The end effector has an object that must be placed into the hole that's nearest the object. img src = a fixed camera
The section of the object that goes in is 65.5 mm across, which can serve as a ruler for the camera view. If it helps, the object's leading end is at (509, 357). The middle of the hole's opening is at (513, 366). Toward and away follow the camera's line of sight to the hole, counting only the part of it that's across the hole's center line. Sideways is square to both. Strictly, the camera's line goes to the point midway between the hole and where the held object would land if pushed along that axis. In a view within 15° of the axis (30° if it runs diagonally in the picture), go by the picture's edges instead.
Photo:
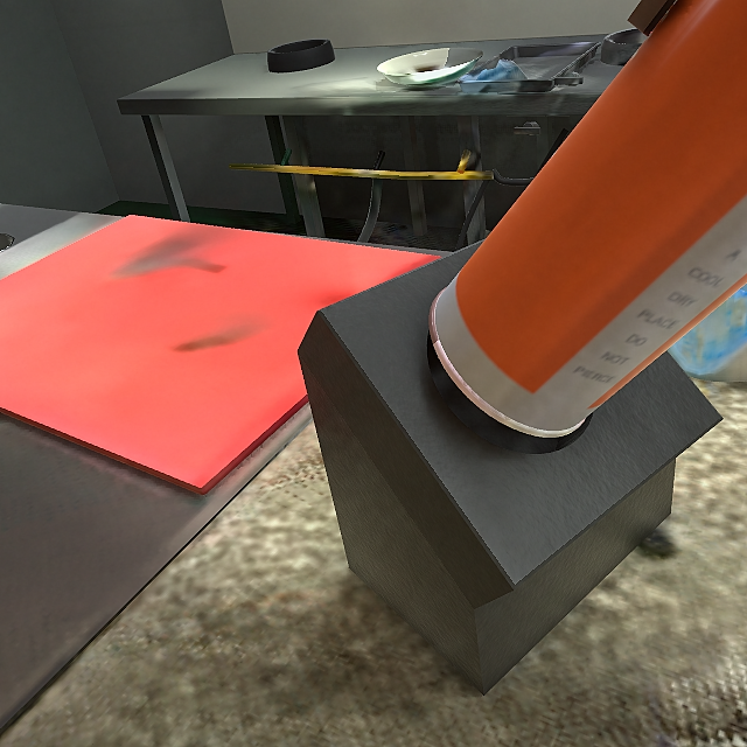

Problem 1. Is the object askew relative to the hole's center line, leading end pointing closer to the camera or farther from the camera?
Closer
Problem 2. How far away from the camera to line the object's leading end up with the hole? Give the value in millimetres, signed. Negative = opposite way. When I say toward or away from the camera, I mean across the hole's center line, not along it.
6
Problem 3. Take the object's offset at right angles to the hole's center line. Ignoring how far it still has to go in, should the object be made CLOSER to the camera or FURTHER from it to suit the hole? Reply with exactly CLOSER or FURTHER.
FURTHER
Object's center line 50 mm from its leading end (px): (606, 257)
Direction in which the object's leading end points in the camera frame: [-0.47, 0.59, 0.66]
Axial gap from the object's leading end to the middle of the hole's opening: 8 mm
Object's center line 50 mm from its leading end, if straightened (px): (591, 273)
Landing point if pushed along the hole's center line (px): (498, 368)
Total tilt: 14 degrees
